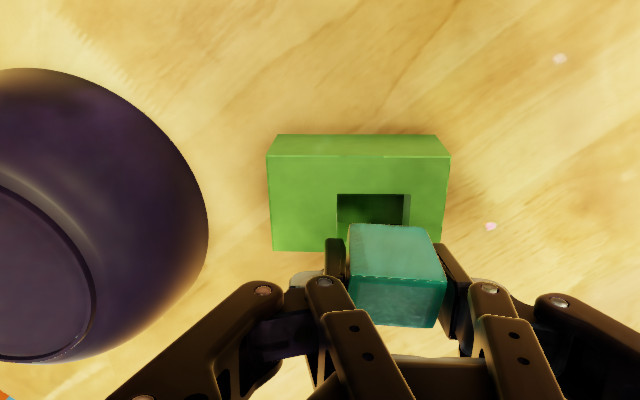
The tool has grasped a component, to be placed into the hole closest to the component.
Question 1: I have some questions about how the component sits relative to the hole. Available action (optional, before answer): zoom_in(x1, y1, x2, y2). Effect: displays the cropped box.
zoom_in(290, 150, 470, 330)
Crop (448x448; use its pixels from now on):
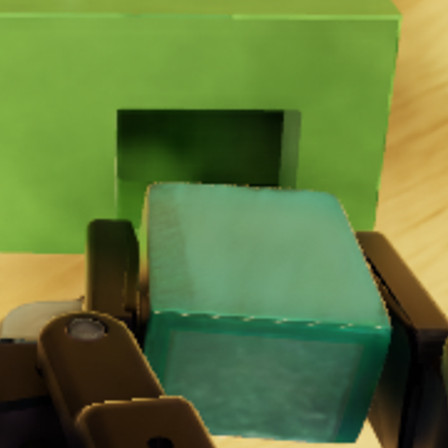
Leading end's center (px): (232, 243)
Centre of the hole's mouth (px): (205, 172)
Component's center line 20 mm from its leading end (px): (246, 321)
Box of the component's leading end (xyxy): [130, 175, 342, 306]
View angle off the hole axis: 28°
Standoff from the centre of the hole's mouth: 23.6 mm
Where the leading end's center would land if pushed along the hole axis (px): (221, 179)

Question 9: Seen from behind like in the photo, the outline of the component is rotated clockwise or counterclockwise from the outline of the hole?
clockwise

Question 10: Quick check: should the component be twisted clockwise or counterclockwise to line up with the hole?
counterclockwise

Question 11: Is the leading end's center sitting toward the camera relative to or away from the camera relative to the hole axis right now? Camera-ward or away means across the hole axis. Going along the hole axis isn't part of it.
Away

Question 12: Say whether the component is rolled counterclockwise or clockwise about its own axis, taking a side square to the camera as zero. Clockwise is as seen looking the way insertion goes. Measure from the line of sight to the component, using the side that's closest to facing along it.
Clockwise

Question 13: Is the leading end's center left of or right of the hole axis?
Right

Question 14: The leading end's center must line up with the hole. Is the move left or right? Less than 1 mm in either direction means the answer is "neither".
Left

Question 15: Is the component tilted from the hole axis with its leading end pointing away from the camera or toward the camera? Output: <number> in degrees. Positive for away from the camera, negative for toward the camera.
-5

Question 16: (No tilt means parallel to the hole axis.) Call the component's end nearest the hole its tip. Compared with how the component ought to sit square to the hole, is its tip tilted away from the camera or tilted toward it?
Toward it
